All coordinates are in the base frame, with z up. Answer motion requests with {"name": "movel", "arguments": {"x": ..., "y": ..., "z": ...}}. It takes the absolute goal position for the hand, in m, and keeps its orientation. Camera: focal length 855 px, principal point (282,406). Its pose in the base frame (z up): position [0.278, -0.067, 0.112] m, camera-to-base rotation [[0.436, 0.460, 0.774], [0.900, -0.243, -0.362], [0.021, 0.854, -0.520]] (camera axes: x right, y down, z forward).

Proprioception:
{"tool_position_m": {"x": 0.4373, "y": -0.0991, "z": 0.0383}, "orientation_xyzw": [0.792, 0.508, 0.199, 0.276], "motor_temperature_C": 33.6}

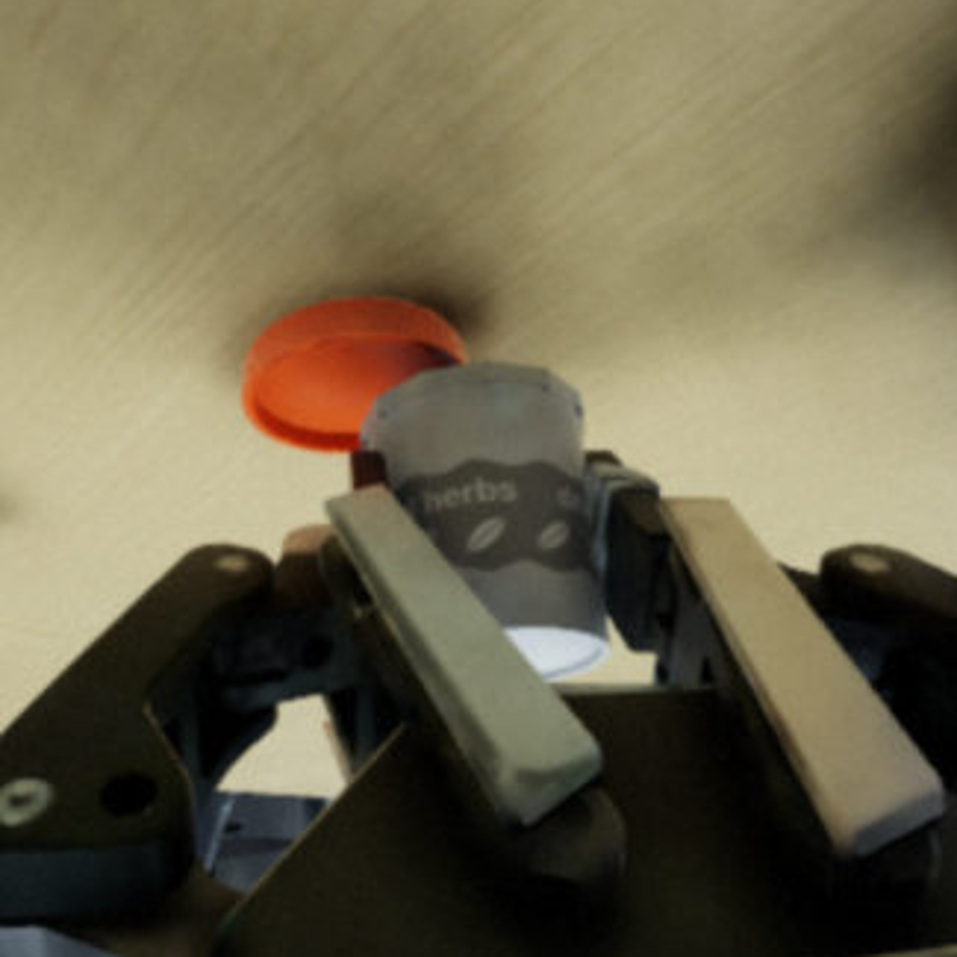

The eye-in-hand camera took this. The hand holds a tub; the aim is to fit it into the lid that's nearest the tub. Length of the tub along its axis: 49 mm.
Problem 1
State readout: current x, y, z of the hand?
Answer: {"x": 0.4373, "y": -0.0991, "z": 0.0383}
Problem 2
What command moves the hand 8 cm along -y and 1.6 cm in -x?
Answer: {"name": "movel", "arguments": {"x": 0.4213, "y": -0.1791, "z": 0.0383}}
